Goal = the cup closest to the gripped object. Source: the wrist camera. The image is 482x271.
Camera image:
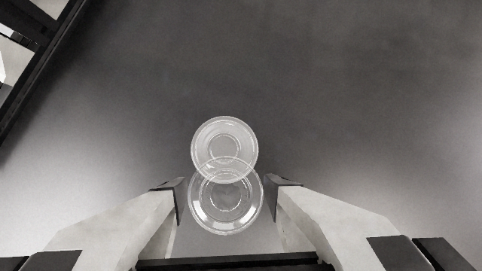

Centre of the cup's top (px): (224, 149)

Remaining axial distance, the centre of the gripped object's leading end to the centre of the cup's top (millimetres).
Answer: Can't tell exactly when looking along the axis: roughly 0 to 15 mm. A side view would help.

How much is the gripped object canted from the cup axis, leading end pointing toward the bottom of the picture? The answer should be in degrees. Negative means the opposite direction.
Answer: +8

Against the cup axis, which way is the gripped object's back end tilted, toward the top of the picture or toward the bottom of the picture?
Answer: Up
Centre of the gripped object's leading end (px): (225, 194)
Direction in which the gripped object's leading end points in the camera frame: [-0.06, 0.18, 0.98]

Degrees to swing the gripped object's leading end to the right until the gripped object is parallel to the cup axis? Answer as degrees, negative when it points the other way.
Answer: -1
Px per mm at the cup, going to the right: 1.6

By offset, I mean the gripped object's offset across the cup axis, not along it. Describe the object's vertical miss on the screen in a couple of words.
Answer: Too far down

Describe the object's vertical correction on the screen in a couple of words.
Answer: Move it up
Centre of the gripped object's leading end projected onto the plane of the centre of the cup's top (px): (225, 193)
